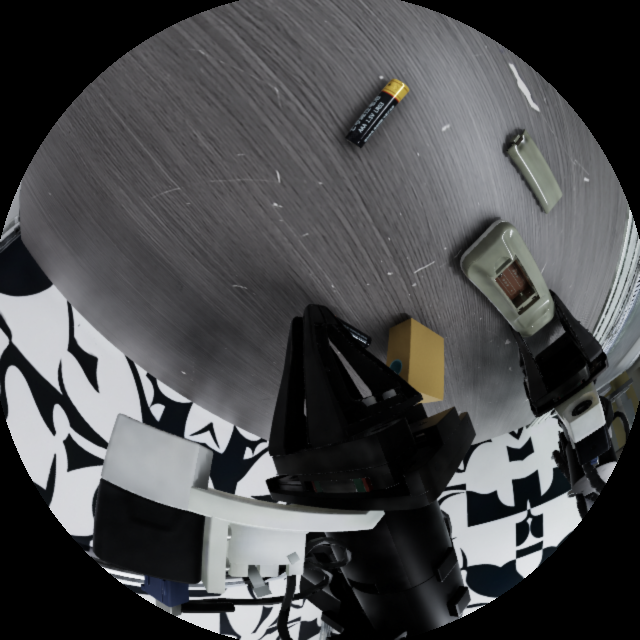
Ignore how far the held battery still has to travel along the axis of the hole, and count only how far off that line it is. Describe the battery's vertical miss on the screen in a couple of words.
Too far up

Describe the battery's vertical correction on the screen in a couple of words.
Move it down

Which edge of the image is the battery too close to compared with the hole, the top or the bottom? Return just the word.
top

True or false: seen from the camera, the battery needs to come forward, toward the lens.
True

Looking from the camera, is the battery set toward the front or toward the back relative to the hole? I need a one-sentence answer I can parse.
It is set toward the back.
